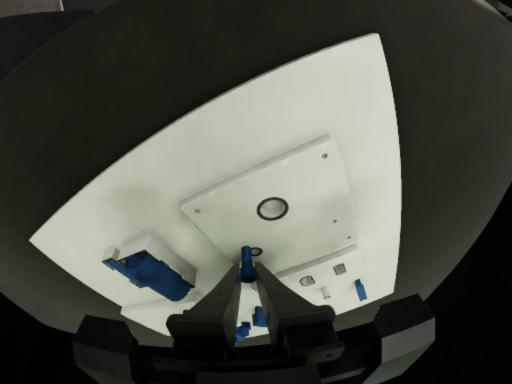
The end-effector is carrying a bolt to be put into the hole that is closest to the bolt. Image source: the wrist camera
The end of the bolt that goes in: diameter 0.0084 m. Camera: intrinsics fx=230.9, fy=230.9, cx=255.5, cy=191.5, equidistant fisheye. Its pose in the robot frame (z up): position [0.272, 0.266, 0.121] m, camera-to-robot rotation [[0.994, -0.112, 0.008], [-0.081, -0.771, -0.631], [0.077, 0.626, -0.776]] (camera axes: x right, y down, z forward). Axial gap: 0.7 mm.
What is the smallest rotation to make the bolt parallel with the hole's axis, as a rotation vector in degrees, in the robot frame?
[1, 0, 0]

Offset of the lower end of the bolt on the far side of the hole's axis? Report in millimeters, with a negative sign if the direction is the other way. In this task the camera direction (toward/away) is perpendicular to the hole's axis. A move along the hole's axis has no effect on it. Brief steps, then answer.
Leading end at (246, 248), hole at (254, 252)
Gap along the axis ≈ 0.7 mm
Pushed straight in, it lands at (246, 248)
Its miss has a component of 4.5 px toward the camera
Scale that way ≈ 0.72 px/mm
Offset = 4.5 / 0.72 = 6.2 mm
Answer: -6.2

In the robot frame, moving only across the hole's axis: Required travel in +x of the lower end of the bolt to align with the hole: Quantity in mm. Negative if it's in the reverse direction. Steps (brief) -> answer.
Move right ≈ 6.8 mm, along [1.00, -0.05, 0.00]
Move away from the camera ≈ 6.3 mm, along [-0.05, -1.00, 0.00]
x: 6.8 × 1.0 + 6.3 × -0.05 = 6.5 mm
Answer: +6.5

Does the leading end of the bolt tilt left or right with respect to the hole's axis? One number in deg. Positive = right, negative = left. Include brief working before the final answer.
Leading end at (246, 248)
20 mm back along its center line: (247, 269)
If it were straight, that would be at (247, 269)
The difference has a component of 0.0 px right
At about 1.33 px/mm, that's 0.0 / 1.33 = 0.0 mm
Its tail end leans asin(0.0 / 20) = 0° that way
Answer: 0
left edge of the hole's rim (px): (249, 252)
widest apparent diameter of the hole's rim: 11 px
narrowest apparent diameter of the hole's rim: 6 px
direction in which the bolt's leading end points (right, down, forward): [-0.08, -0.61, 0.79]
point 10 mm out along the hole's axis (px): (255, 261)
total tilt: 1°
